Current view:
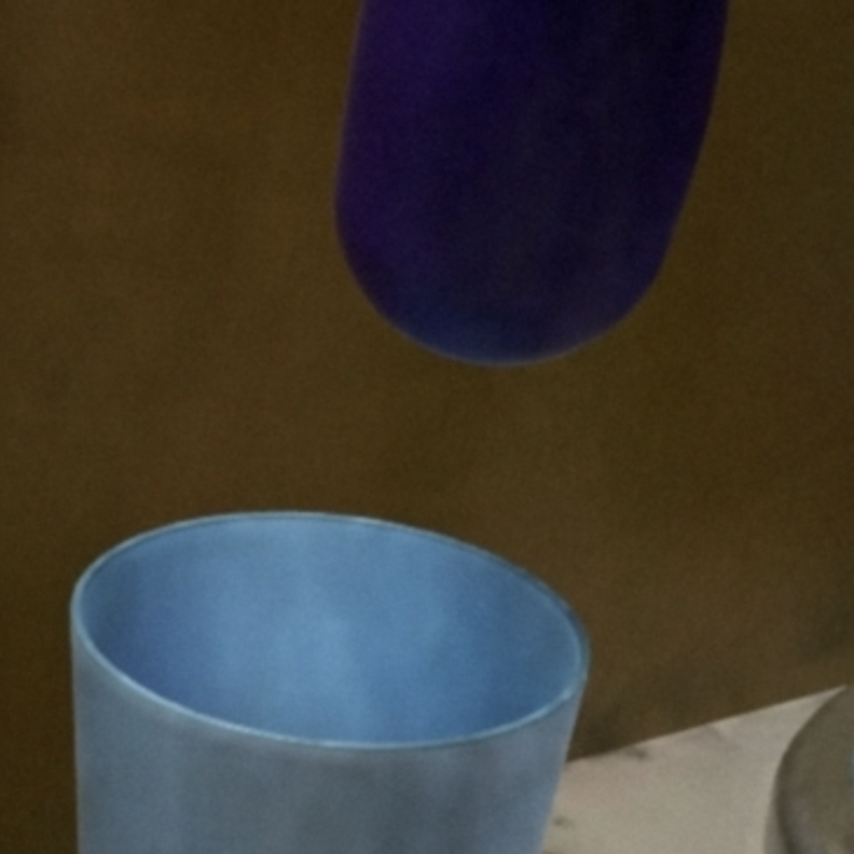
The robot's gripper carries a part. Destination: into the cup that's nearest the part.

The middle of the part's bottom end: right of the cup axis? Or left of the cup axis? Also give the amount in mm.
right, 9.8 mm
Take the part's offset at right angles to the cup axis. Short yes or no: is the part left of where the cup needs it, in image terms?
No
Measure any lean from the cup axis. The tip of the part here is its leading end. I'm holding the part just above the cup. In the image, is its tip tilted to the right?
No
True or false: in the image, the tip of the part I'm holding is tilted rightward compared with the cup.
False
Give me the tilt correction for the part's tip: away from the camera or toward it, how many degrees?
Toward the camera, 3°
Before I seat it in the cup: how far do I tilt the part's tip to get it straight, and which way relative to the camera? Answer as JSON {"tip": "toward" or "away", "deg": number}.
{"tip": "toward", "deg": 3}
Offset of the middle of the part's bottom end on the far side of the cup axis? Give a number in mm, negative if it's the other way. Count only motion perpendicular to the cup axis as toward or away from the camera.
7.1
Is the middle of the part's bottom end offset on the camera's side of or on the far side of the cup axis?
far side
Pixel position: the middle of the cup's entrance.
[333, 621]
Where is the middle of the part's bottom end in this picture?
[473, 350]
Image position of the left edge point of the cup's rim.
[83, 591]
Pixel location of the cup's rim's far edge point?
[349, 519]
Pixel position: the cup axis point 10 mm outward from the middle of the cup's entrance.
[344, 524]
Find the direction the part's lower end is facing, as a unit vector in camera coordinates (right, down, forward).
[-0.19, 0.85, 0.50]
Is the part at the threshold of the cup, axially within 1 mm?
no
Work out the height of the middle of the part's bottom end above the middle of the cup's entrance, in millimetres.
25.8 mm
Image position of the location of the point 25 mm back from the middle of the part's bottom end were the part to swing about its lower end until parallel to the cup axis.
[507, 86]
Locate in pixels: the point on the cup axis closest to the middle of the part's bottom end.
[362, 365]
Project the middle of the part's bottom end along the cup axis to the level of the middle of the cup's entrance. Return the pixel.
[441, 601]
